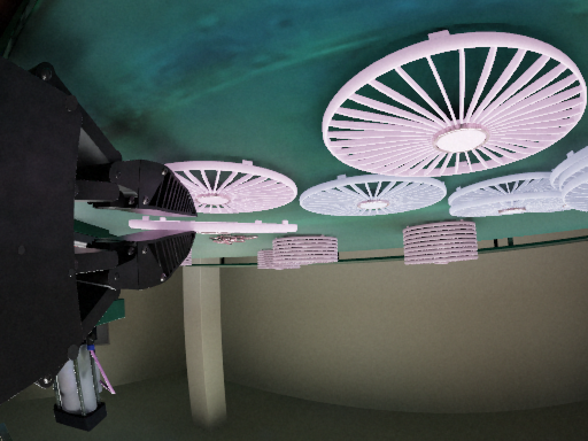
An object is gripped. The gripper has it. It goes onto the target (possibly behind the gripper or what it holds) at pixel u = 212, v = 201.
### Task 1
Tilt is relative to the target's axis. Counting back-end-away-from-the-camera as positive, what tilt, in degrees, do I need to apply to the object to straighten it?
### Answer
-10 degrees

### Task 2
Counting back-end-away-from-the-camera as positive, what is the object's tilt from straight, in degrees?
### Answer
10 degrees

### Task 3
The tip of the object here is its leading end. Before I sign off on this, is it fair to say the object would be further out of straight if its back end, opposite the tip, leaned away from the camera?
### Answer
Yes
